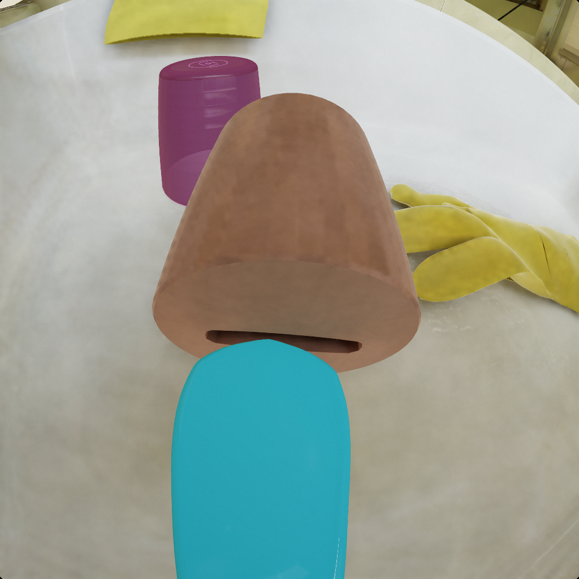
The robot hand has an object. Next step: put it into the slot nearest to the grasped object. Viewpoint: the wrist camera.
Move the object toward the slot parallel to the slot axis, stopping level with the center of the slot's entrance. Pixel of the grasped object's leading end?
(267, 340)

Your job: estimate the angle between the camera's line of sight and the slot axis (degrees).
68.2 degrees

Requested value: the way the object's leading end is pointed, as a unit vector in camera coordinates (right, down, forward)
[-0.01, -0.76, 0.65]

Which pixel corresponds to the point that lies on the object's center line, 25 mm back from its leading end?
(263, 501)

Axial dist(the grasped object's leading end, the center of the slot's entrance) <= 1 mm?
yes

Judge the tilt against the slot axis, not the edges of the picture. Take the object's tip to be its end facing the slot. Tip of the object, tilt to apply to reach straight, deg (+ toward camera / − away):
8.3°

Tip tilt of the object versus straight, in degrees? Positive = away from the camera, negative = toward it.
+8.3°

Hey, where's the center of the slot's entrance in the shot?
(285, 342)

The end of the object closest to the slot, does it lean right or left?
It leans left.

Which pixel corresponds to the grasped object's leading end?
(266, 345)

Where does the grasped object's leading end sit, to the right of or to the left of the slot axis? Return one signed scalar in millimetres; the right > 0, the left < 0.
-3.1
